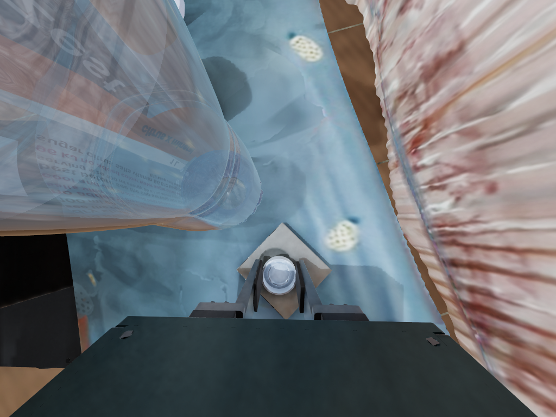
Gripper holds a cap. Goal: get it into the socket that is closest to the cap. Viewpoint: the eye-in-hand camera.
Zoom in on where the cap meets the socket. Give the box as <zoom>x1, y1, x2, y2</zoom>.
<zoom>230, 220, 330, 320</zoom>
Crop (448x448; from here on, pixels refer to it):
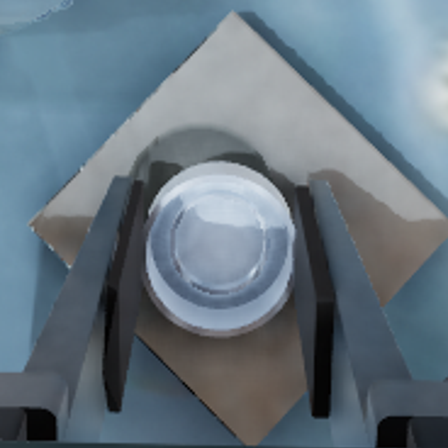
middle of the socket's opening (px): [199, 201]
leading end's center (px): [219, 236]
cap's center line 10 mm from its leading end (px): [219, 252]
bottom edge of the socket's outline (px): [199, 280]
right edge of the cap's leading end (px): [294, 236]
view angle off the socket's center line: 12.9°
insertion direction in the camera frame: [0.00, 0.09, 1.00]
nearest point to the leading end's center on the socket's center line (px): [199, 206]
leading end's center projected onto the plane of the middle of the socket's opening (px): [219, 230]

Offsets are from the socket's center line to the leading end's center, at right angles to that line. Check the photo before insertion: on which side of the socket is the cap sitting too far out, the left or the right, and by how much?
The right, 4.7 mm

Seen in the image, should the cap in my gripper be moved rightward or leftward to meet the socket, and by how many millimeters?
Leftward, 4.7 mm

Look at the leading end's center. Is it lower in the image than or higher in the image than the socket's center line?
lower

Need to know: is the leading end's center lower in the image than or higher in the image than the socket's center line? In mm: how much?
6.7 mm lower

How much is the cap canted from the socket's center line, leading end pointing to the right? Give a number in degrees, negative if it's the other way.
+0.5
